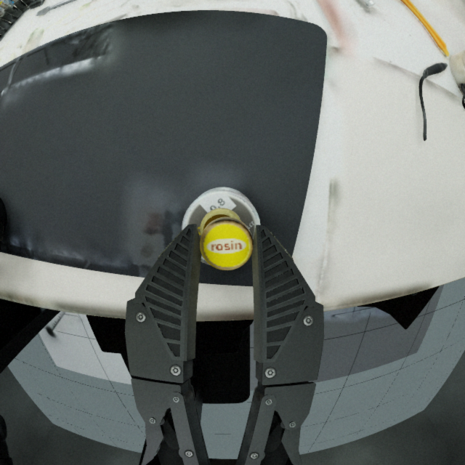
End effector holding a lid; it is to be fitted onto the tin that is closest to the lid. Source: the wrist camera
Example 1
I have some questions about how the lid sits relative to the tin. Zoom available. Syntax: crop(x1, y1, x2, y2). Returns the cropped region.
crop(170, 180, 270, 280)
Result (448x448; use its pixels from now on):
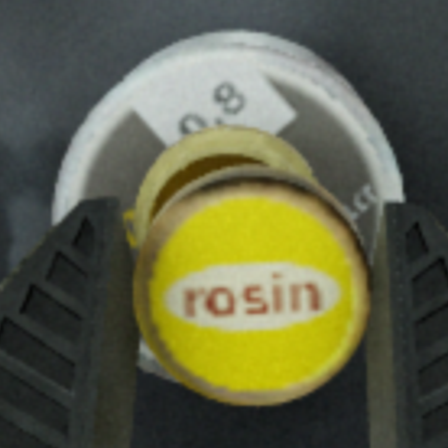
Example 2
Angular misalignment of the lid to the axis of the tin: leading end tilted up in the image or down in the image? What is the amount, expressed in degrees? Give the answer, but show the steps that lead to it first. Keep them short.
Leading end at (253, 278)
10 mm back along its center line: (251, 303)
If it were straight, that would be at (252, 302)
The difference has a component of 0.9 px down in the image
At about 7.9 px/mm, that's 0.9 / 7.9 = 0.1 mm
Its rear end leans asin(0.1 / 10) = 1° that way, so its leading end points up in the image
So: 1° up
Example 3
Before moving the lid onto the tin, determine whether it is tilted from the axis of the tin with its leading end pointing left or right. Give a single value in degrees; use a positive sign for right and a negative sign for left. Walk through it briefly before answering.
Leading end at (253, 278)
10 mm back along its center line: (251, 303)
If it were straight, that would be at (252, 302)
The difference has a component of 0.9 px left
At about 8.26 px/mm, that's 0.9 / 8.26 = 0.1 mm
Its rear end leans asin(0.1 / 10) = 1° that way, so its leading end points right
So: 1
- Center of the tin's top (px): (228, 235)
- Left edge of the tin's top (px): (138, 235)
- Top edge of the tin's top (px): (227, 145)
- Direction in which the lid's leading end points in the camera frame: [0.00, -0.26, 0.96]
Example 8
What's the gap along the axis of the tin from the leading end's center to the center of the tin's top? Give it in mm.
Can't tell exactly when looking along the axis: about 9 to 25 mm. A look from the side would settle it.
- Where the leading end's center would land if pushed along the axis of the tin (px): (255, 239)
